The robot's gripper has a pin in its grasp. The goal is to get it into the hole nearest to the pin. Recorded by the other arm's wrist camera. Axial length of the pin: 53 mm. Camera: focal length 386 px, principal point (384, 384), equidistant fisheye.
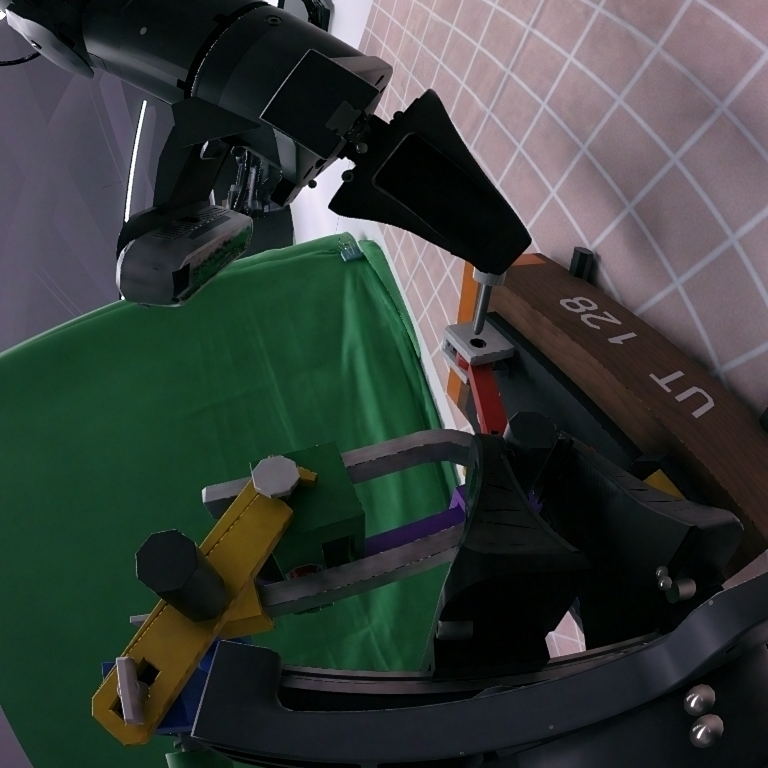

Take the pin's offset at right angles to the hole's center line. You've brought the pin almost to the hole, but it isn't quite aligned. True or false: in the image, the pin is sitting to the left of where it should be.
True

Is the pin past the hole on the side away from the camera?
No

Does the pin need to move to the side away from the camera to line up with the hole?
Yes

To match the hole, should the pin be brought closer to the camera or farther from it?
Farther

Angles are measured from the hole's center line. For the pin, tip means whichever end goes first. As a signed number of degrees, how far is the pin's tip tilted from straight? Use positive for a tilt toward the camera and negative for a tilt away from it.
+8°

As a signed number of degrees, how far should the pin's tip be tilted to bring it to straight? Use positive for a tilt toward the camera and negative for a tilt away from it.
-8°

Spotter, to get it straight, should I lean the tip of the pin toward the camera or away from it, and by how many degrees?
Away from the camera, 8°

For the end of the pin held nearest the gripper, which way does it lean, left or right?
right
